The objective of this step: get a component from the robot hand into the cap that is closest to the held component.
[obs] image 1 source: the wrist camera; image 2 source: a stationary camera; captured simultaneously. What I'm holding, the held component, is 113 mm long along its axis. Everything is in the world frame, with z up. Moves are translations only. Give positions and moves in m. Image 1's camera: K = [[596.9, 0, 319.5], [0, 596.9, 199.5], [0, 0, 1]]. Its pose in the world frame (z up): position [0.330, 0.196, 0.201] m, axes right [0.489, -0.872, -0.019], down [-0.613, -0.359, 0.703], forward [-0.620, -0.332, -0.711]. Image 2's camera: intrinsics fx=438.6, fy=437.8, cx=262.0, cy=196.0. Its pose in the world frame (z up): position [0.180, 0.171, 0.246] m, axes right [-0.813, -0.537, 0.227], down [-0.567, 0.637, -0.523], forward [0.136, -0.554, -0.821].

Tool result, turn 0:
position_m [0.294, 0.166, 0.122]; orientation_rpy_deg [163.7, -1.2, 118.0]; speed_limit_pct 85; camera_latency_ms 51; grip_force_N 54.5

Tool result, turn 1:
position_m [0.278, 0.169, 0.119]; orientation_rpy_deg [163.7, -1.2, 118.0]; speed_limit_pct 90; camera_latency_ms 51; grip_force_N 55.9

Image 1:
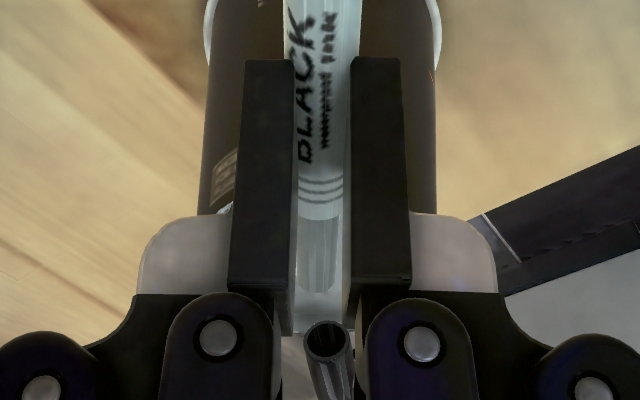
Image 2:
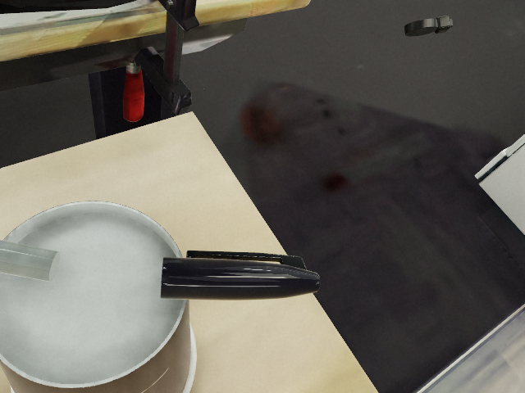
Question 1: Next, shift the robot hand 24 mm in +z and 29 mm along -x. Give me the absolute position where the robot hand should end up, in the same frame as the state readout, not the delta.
[0.249, 0.169, 0.143]
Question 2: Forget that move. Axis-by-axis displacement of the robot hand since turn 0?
[-0.016, 0.003, -0.003]
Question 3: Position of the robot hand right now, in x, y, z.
[0.278, 0.169, 0.119]
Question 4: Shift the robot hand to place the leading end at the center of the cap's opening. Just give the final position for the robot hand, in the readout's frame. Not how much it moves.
[0.253, 0.152, 0.116]
